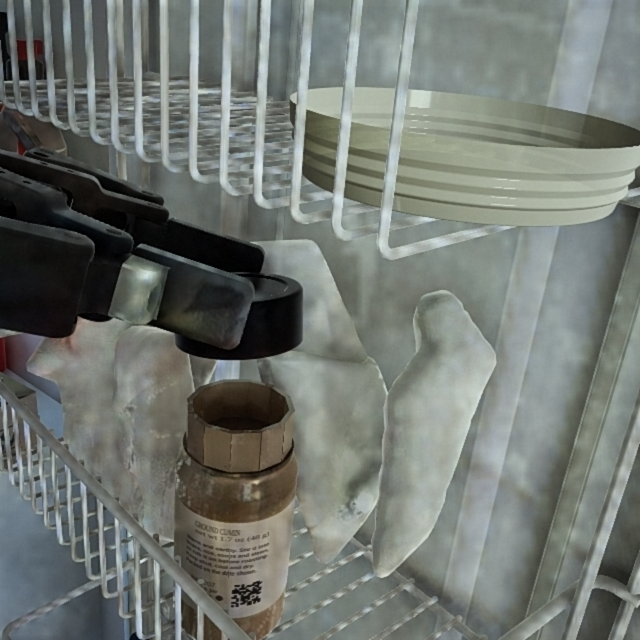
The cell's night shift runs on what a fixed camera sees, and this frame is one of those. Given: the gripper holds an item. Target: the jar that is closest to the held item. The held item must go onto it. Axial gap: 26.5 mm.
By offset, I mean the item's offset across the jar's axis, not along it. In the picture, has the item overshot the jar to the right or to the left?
It has overshot to the left.
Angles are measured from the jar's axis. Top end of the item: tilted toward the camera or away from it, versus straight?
Away
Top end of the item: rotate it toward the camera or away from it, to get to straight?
Toward
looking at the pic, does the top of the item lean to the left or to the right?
left
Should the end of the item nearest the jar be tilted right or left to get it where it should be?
left
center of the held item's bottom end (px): [239, 338]
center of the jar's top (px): [241, 403]
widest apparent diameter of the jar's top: 107 px
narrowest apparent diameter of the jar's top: 55 px
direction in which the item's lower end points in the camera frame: [0.00, 0.96, 0.29]
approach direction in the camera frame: [-0.10, 0.91, 0.40]
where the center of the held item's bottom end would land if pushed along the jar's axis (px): [235, 404]
